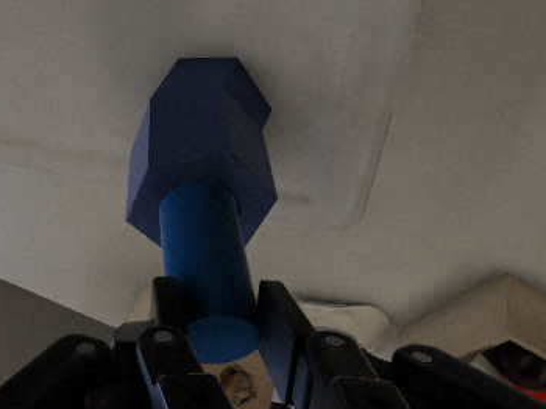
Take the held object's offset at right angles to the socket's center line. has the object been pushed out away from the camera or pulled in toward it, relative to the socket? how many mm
pulled in toward the camera, 10.3 mm
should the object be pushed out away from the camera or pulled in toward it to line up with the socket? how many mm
pushed out away from the camera, 10.3 mm
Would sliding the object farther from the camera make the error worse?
No
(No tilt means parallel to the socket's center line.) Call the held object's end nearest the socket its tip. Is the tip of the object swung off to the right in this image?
No.
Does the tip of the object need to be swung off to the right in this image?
Yes.
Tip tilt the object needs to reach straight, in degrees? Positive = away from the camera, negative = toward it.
+2°
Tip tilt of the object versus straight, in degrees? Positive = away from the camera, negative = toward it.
-2°
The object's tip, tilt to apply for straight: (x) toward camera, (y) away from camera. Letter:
y
